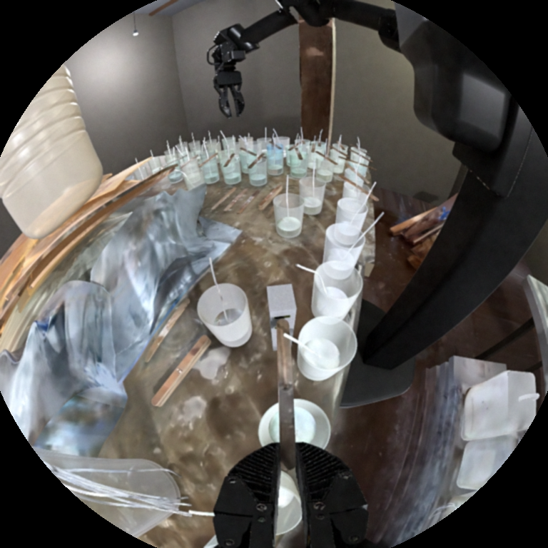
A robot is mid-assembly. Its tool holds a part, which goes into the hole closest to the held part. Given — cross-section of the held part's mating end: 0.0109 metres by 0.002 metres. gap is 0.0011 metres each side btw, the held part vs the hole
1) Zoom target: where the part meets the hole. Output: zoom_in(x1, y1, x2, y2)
zoom_in(240, 270, 340, 370)
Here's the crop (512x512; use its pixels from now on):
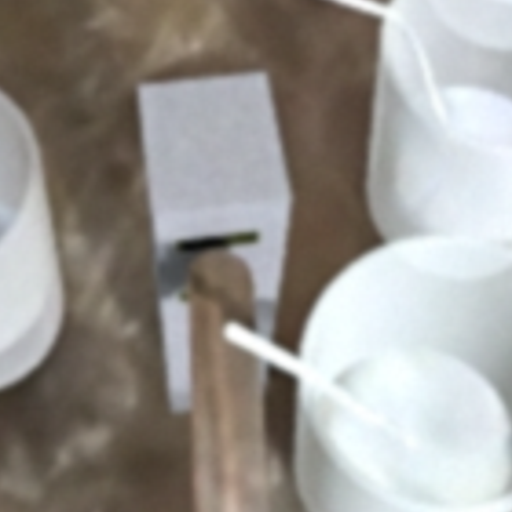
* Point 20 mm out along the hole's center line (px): (233, 346)

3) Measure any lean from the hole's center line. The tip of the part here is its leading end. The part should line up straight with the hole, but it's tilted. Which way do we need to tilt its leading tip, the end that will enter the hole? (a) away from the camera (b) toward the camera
b

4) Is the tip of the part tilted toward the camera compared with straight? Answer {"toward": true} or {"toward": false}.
{"toward": false}
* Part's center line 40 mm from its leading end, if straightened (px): (252, 476)

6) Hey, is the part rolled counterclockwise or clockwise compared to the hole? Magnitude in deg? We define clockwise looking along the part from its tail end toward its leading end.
Clockwise, 8 degrees
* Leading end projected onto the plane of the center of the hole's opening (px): (216, 235)
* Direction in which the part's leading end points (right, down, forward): [-0.02, -0.73, 0.68]
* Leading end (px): (218, 251)

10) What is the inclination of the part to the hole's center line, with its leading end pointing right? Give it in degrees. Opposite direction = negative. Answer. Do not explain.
5

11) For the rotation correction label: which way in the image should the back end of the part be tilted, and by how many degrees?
Right, 5°
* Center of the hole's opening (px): (217, 241)
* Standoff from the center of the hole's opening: 3 mm
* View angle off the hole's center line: 63 degrees
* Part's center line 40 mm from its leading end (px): (228, 474)
